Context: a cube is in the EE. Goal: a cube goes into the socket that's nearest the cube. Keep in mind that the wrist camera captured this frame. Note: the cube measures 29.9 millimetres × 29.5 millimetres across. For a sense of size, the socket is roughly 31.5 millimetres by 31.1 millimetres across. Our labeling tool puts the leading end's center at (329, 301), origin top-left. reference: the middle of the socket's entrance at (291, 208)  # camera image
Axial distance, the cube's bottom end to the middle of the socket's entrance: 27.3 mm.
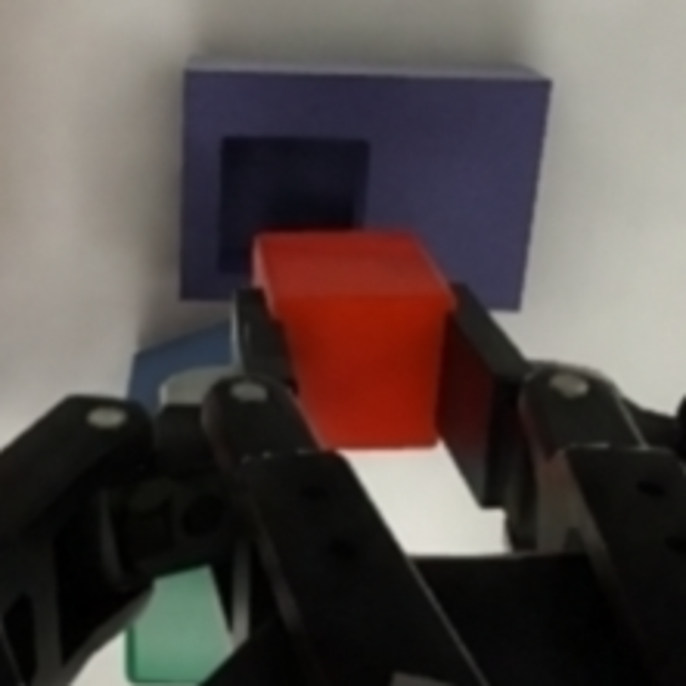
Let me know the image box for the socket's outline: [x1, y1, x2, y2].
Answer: [215, 134, 371, 278]
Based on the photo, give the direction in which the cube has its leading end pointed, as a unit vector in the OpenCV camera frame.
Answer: [-0.03, -0.38, 0.92]
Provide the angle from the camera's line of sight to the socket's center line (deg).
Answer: 17°
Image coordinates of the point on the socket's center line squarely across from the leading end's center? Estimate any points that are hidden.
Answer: (298, 249)
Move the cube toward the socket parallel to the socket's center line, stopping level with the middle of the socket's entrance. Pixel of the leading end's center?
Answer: (318, 254)
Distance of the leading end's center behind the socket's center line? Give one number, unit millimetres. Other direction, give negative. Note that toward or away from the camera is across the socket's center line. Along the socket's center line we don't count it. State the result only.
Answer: +11.5
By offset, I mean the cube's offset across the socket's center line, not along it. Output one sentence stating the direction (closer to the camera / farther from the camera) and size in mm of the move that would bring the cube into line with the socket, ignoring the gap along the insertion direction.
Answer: Move it 11.5 mm closer to the camera.
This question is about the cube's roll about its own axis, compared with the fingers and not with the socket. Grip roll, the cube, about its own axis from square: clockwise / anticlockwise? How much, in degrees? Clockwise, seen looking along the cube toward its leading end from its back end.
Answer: Anticlockwise, 1°
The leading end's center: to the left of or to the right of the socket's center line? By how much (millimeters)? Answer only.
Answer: Right, 3.8 mm
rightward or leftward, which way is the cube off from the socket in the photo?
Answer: rightward
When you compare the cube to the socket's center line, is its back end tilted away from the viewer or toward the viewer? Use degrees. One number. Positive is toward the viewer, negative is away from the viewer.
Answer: -4
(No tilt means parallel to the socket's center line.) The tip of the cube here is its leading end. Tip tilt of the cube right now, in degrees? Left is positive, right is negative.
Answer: +3°
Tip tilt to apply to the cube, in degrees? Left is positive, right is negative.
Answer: -3°
